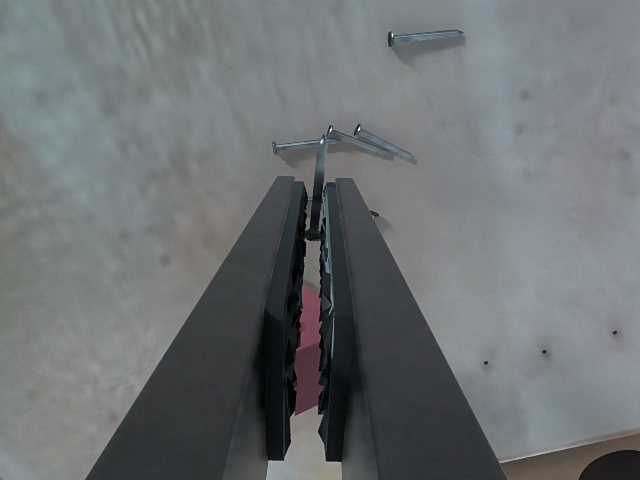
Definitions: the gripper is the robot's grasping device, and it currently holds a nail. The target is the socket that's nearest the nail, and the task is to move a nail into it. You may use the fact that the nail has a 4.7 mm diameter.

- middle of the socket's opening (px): (297, 327)
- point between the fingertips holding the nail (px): (313, 226)
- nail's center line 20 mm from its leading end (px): (321, 153)
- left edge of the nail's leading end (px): (303, 235)
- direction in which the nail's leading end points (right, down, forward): [-0.10, 0.85, 0.53]
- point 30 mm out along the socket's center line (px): (293, 228)
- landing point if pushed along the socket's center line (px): (315, 348)
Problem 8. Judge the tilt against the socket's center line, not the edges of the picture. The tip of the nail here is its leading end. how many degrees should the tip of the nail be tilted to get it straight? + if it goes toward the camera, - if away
+11°
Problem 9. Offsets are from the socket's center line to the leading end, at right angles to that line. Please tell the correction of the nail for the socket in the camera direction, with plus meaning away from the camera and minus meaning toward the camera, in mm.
+10.2 mm
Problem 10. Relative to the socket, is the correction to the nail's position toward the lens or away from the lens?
Away from the lens
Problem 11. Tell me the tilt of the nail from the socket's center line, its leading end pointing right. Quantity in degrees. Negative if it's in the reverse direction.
-6
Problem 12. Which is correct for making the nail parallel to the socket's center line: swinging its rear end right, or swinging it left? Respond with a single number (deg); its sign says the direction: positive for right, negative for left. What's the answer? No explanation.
-6
